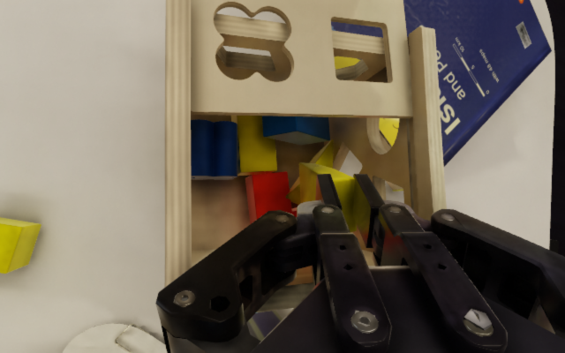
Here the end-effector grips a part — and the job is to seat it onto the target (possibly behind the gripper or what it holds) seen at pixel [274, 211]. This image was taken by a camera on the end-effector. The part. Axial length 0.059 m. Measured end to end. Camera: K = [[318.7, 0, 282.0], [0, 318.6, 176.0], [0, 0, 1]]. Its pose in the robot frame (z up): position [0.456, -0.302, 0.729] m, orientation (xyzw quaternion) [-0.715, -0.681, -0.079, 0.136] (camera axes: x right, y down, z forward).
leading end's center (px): (308, 182)
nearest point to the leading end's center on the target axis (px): (285, 212)
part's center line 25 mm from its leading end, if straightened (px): (323, 179)

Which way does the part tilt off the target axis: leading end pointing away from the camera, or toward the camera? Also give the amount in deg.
4.0° away

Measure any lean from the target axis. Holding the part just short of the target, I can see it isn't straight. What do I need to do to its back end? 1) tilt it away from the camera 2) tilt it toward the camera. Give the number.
1

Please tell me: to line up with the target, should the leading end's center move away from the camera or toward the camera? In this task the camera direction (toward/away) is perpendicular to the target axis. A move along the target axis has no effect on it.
toward

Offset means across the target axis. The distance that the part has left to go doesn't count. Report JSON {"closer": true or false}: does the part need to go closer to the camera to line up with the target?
{"closer": true}

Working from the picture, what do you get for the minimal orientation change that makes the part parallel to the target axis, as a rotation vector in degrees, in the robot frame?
[-4, -16, 0]

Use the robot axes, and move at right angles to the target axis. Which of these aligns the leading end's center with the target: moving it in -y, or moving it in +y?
-y

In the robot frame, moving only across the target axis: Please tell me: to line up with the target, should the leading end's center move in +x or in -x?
+x

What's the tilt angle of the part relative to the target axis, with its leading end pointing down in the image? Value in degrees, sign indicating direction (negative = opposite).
-16.0

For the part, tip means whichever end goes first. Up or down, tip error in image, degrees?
Up 16.0°

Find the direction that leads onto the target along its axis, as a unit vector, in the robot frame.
[0.00, 0.00, -1.00]
